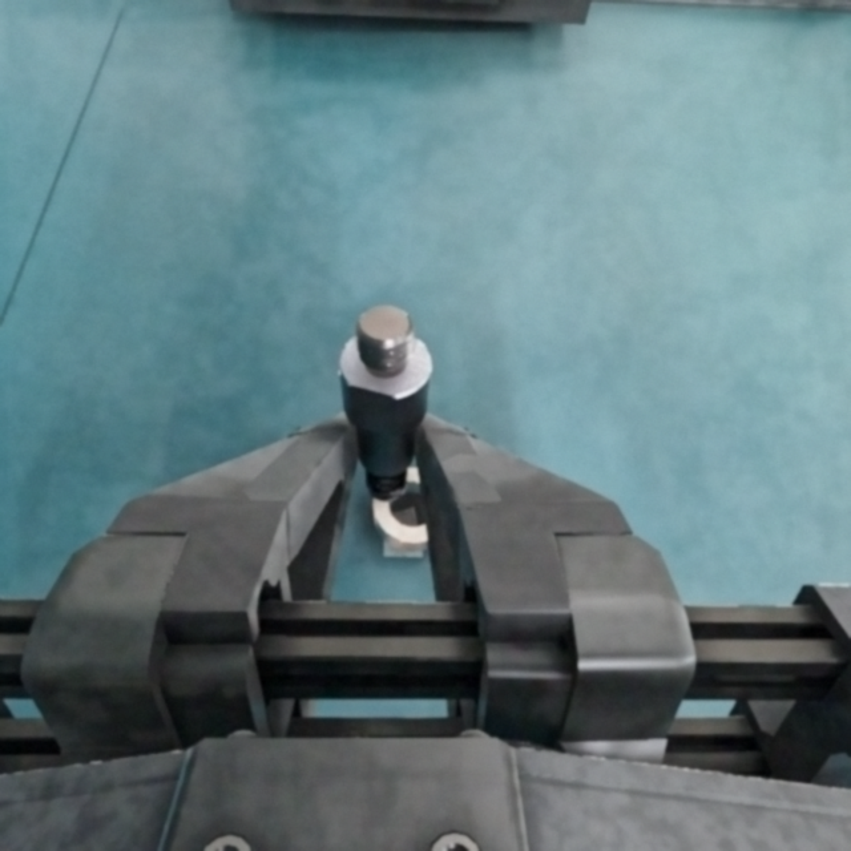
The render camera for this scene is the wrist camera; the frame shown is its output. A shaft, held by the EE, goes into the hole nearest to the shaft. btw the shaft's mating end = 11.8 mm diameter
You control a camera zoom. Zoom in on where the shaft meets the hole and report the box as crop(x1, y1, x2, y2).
crop(290, 340, 500, 550)
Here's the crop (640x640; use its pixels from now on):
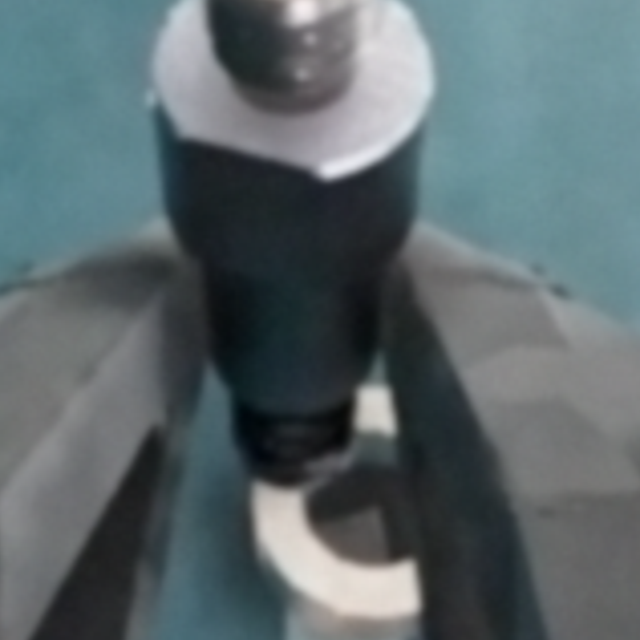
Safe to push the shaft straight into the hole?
Not yet. Tilt the shaft's top 6° nearer to the camera, pivoting on its lower end. Shift the shaft 8 mm to the right and 1 mm further from the camera. Then push it straight in.
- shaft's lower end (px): (296, 446)
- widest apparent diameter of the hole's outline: 148 px
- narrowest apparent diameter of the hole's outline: 138 px
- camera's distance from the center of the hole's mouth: 19.2 cm
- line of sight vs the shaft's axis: 29°
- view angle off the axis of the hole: 21°
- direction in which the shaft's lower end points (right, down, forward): [-0.05, 0.57, 0.82]
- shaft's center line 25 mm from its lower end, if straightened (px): (293, 329)
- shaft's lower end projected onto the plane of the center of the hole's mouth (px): (297, 509)
